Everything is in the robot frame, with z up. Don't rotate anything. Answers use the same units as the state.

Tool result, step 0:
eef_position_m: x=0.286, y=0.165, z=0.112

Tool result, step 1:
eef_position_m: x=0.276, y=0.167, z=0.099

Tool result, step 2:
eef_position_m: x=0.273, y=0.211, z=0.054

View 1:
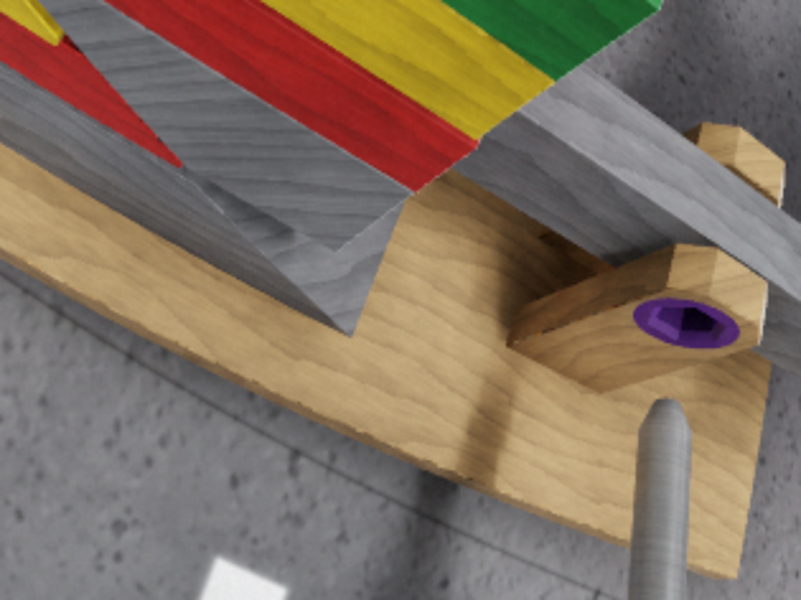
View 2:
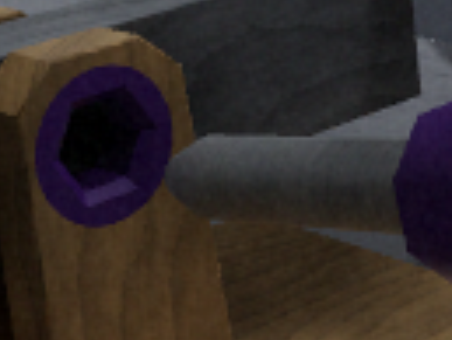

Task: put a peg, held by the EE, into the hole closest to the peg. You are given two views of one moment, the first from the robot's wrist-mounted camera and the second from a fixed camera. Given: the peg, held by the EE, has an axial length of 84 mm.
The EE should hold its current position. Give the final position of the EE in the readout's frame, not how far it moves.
x=0.273, y=0.211, z=0.054
